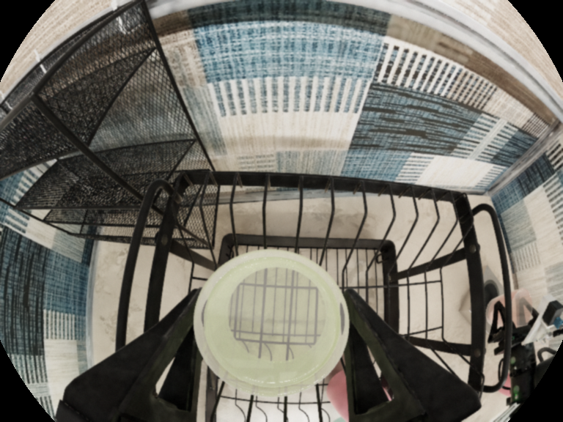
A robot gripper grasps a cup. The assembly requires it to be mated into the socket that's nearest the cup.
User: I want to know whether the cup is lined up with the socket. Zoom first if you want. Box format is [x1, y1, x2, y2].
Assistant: [430, 270, 530, 370]
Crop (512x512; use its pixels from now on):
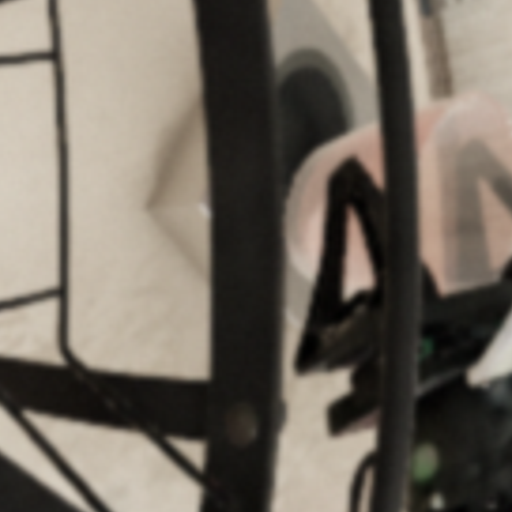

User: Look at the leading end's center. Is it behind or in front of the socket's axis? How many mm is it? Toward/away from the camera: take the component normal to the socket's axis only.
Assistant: Unclear from this view: somewhere between 14.0 mm in front and 0.0 mm. I'd look again from closer, or from another side.

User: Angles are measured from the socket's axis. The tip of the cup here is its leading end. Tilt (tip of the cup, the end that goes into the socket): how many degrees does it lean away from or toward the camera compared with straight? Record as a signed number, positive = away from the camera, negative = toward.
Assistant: 12°

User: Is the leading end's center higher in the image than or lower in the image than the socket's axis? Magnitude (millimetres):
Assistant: Lower, 31.0 mm

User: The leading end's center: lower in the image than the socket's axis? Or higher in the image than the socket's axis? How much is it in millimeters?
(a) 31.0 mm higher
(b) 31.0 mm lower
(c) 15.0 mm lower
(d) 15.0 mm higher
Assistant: b

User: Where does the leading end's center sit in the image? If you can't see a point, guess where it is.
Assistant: (328, 211)

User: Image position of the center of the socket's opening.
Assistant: (308, 145)

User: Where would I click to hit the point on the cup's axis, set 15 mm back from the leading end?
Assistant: (349, 210)

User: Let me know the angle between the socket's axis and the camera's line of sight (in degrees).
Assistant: 54 degrees

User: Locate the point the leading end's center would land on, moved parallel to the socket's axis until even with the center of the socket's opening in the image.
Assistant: (302, 214)
